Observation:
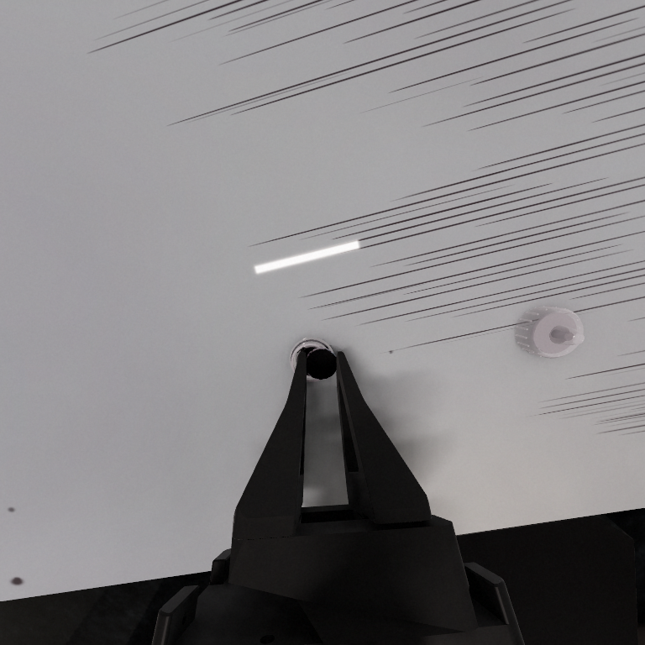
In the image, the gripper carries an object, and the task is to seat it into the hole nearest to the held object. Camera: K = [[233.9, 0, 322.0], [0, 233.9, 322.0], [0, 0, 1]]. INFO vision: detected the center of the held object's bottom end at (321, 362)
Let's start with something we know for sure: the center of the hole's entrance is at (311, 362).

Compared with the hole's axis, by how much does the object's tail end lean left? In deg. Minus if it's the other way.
-6.0
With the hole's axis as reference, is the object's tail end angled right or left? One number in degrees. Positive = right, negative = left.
6.0
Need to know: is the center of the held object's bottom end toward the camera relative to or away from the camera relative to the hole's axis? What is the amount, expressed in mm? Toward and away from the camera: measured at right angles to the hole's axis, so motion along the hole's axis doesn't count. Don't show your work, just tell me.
toward, 2.6 mm
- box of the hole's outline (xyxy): [293, 345, 328, 379]
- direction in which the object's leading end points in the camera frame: [-0.06, -0.19, 0.98]
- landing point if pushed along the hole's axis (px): (321, 361)
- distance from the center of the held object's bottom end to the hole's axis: 6.6 mm
